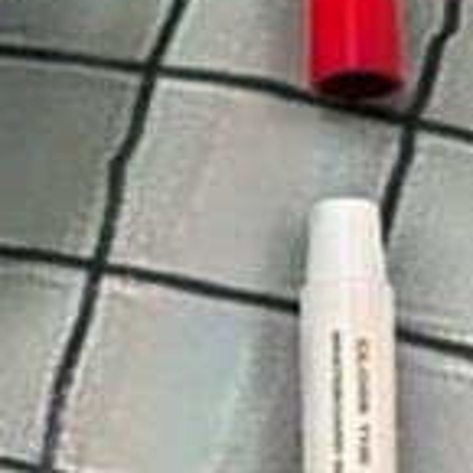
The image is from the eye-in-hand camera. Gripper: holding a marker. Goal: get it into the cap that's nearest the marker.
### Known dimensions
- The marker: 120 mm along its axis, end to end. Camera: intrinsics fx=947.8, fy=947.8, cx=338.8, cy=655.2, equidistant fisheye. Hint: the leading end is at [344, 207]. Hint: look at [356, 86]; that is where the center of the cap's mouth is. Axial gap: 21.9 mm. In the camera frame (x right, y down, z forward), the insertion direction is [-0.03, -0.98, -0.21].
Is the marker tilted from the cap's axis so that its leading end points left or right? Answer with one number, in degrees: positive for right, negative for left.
1
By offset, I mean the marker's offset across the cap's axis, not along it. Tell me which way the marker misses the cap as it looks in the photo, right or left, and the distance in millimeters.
Left, 3 millimeters
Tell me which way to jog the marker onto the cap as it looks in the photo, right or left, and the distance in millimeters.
Right, 3 millimeters
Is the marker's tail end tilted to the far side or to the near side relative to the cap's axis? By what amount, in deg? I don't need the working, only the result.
near side, 3°
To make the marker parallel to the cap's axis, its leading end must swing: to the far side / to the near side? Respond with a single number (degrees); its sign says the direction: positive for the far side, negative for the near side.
-3
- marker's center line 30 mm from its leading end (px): [348, 384]
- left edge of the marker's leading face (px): [310, 208]
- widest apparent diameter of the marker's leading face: 69 px
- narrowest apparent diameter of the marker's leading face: 20 px
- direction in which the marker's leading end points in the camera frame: [-0.02, -0.99, -0.17]
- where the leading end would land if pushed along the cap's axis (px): [340, 86]
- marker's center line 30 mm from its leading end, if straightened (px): [350, 385]
